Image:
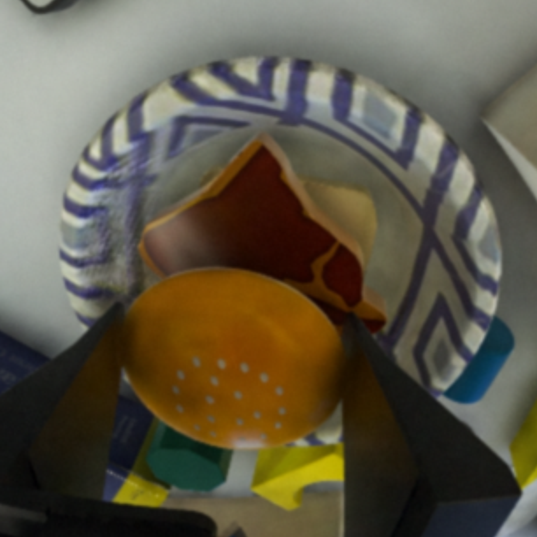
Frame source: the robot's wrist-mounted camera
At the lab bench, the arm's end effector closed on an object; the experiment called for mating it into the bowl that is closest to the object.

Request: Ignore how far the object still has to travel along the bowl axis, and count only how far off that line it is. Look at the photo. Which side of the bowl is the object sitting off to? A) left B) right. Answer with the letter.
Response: A

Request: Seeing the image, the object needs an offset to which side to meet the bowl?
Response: The right

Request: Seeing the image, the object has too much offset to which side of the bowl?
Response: The left

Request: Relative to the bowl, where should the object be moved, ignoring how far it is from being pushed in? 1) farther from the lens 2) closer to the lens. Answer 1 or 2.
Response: 2

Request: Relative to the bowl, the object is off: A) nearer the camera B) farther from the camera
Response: B

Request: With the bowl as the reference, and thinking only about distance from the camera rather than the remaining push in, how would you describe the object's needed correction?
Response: Closer to the camera
